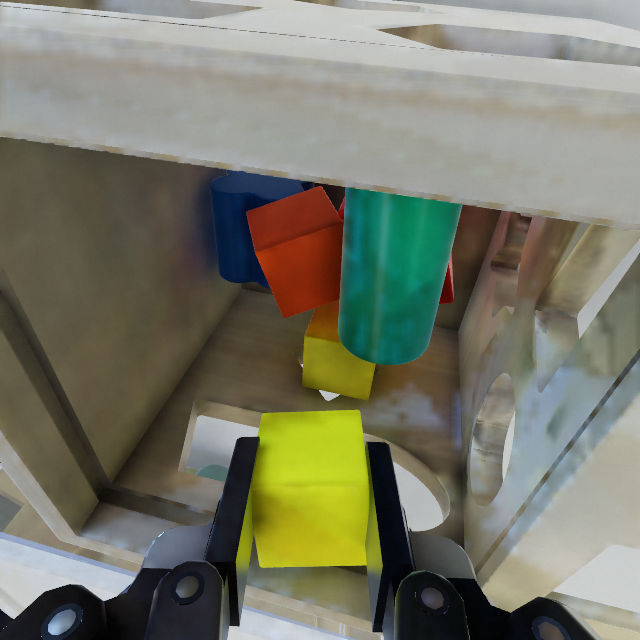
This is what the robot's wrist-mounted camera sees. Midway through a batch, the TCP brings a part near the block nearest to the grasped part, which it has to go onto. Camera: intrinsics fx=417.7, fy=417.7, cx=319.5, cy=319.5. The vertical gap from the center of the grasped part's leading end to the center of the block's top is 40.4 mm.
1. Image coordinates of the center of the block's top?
(337, 370)
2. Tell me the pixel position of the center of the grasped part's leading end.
(313, 448)
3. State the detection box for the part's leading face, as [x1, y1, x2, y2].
[261, 408, 361, 483]
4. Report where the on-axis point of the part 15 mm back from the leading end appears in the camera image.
(312, 485)
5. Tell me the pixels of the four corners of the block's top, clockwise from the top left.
(303, 335), (378, 350), (368, 401), (301, 387)
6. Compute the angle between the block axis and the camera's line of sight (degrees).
47°
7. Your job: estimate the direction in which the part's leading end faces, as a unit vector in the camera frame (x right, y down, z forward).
[0.01, -0.43, 0.90]
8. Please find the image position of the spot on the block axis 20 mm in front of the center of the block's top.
(326, 409)
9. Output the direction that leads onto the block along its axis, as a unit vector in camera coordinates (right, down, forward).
[0.23, -0.61, 0.76]
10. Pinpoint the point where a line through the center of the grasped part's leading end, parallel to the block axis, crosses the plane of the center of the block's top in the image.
(338, 360)
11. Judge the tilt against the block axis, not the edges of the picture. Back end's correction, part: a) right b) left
b
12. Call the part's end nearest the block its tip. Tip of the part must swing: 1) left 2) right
2
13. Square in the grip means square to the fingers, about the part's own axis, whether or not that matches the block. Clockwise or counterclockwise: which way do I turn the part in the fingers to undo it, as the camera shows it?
clockwise
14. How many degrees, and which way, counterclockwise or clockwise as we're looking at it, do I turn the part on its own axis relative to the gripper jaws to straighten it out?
6 degrees clockwise
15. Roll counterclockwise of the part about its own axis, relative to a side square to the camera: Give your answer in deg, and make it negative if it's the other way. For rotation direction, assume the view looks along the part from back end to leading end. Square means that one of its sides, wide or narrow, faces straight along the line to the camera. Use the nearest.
5
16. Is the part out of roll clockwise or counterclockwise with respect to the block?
counterclockwise
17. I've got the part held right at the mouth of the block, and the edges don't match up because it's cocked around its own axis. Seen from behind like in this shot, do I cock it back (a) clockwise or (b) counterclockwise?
a
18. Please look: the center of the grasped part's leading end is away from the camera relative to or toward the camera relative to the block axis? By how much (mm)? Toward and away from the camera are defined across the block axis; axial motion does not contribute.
toward, 5.2 mm
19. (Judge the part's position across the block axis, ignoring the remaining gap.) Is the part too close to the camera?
Yes.
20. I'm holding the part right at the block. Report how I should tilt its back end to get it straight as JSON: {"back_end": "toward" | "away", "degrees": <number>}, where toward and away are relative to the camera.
{"back_end": "away", "degrees": 16}
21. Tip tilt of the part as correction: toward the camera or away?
As correction, the tip should be tilted 16° toward the camera.
